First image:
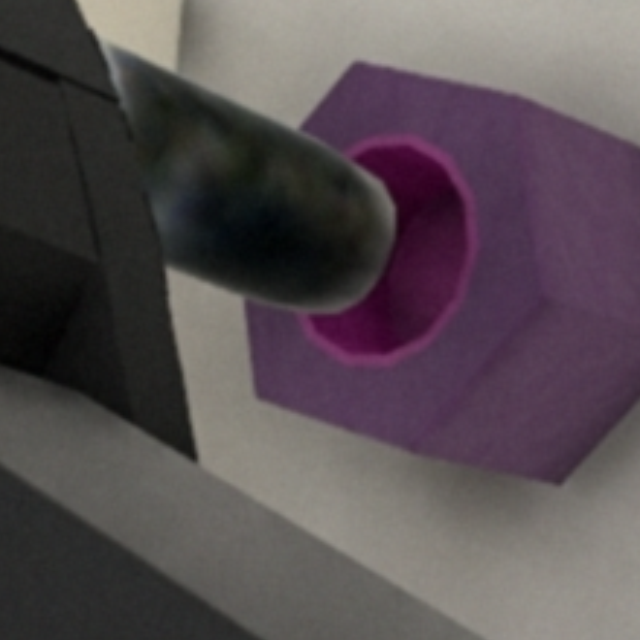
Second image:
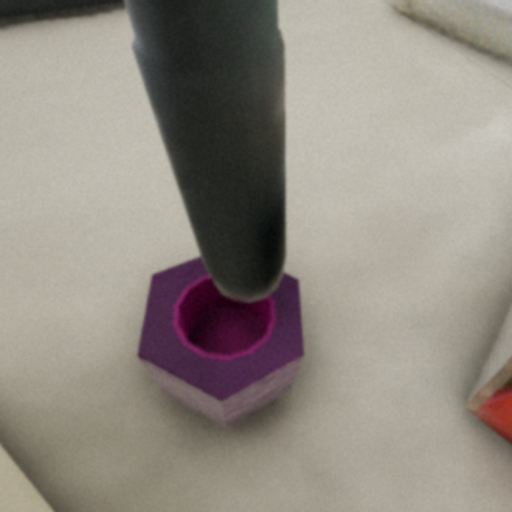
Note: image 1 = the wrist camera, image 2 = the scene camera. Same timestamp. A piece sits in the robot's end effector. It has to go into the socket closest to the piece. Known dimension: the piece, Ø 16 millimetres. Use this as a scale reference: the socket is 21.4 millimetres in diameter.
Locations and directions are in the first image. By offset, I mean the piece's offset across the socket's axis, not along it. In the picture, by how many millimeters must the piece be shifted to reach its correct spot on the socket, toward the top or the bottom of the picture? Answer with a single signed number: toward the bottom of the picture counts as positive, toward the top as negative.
-0.6 mm
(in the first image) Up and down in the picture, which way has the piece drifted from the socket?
Down
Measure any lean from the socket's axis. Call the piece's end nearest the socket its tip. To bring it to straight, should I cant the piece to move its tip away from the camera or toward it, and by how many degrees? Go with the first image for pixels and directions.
Tip away from the camera, 4.8°
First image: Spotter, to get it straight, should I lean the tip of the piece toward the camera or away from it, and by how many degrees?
Away from the camera, 4.8°
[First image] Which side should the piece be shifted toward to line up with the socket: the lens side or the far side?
the far side
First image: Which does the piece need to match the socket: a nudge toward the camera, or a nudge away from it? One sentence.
It needs a nudge away from the camera.
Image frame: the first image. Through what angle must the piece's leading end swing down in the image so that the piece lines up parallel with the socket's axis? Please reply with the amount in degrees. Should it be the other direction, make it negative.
-4.2
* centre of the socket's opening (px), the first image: (379, 249)
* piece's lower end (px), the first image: (343, 244)
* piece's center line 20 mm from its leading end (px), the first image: (196, 181)
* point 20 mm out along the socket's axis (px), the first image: (249, 208)
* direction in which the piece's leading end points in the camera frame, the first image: [0.67, 0.30, 0.68]
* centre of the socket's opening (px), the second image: (226, 312)
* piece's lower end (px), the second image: (248, 276)
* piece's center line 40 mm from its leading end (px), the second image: (213, 64)
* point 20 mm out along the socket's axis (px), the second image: (221, 259)
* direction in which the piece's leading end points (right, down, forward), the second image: [-0.05, 0.52, 0.86]
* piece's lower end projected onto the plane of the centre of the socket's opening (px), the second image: (248, 305)
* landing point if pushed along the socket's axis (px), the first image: (419, 268)
